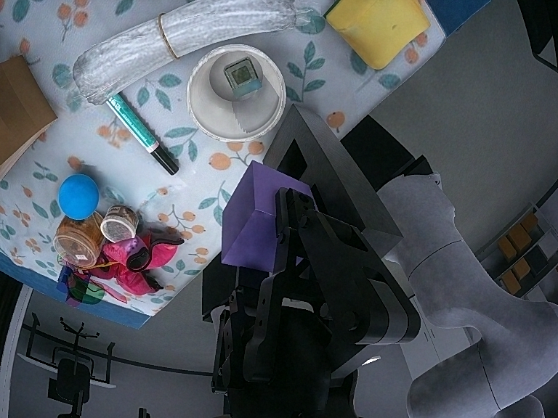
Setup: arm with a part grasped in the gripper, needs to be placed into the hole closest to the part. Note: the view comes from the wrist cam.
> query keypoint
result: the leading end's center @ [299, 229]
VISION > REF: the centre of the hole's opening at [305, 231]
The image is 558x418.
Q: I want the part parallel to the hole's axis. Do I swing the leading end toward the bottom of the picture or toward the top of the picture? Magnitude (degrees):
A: Up, 3.8°

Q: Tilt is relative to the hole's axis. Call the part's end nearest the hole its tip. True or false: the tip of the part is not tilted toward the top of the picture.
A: True

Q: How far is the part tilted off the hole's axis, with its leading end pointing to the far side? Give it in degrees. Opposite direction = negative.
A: +0.7
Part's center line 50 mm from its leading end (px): [235, 210]
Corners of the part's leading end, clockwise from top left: [310, 185], [328, 234], [287, 275], [278, 226]
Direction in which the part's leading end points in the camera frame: [0.86, 0.28, 0.41]
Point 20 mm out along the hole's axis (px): [281, 226]
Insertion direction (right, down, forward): [0.89, 0.22, 0.41]
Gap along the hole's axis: 5.1 mm
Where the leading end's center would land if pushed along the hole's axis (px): [305, 231]
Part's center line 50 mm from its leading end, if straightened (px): [234, 215]
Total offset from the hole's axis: 0.3 mm
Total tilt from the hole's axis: 3.8°
